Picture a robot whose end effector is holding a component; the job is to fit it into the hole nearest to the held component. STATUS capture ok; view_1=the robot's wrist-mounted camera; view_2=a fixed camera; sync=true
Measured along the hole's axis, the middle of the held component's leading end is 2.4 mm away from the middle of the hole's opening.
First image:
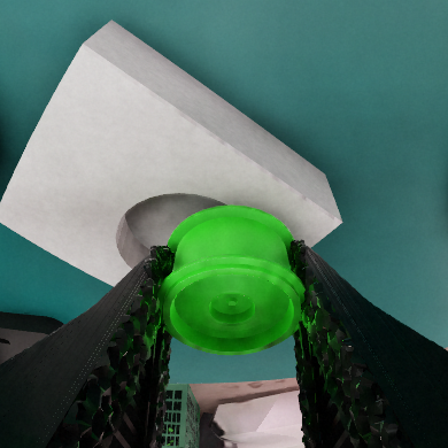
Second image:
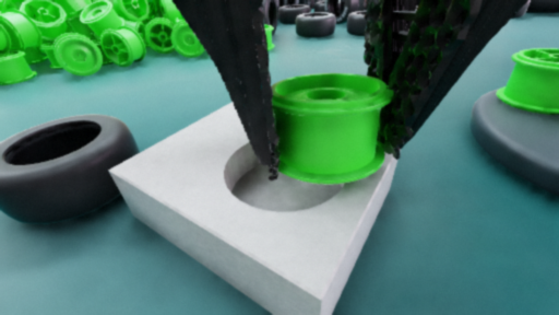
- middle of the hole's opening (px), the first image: (185, 248)
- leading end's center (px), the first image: (231, 255)
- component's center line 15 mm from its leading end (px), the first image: (231, 296)
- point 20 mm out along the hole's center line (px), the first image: (179, 308)
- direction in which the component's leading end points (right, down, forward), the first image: [0.01, -0.38, 0.92]
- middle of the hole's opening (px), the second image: (285, 165)
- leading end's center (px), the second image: (324, 156)
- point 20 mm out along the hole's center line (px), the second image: (282, 106)
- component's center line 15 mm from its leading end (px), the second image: (325, 109)
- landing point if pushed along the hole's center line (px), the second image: (324, 162)
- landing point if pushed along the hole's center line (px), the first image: (231, 248)

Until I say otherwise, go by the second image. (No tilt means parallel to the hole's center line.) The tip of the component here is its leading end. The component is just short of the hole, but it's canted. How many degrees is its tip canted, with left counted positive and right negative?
-2°

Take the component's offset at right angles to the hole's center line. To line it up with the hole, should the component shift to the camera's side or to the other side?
the camera's side

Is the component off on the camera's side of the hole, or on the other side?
the other side

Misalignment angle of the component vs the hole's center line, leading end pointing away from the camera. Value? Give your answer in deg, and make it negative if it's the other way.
-7

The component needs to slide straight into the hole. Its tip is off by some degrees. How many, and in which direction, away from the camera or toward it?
7 degrees, toward the camera.

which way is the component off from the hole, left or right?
right

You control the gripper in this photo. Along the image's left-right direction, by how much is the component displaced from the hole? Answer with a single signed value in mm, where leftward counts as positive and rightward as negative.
-12 mm
